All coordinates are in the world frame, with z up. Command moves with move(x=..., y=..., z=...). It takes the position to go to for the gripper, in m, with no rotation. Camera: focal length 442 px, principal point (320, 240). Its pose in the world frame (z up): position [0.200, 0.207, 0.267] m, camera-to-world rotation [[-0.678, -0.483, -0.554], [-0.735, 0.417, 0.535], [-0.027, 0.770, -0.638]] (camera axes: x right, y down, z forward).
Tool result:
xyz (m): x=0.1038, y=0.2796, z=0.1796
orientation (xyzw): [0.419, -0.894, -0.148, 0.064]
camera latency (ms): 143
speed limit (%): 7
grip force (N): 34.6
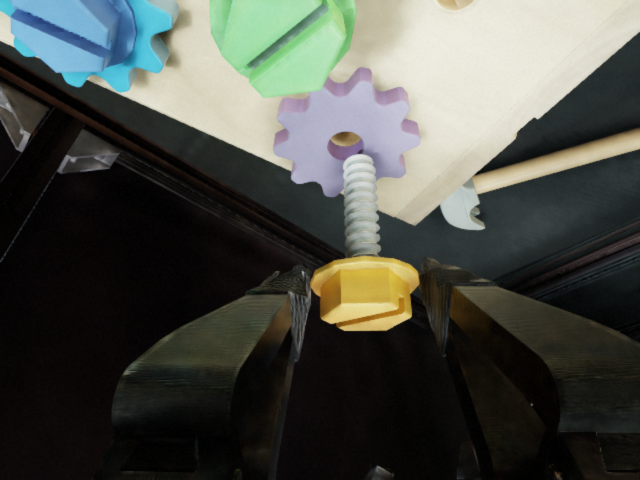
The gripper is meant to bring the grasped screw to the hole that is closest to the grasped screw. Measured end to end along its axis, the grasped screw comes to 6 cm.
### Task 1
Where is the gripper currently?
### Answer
x=0.1038, y=0.2796, z=0.1796
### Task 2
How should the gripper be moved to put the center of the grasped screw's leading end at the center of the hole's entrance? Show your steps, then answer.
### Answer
Now at x=0.1038, y=0.2796, z=0.1796
Move by x=0.0055, y=0.0012, z=-0.0049
x: 0.1038 + 0.0055 = 0.1093
y: 0.2796 + 0.0012 = 0.2808
z: 0.1796 - 0.0049 = 0.1747
=> move(x=0.1093, y=0.2808, z=0.1747)
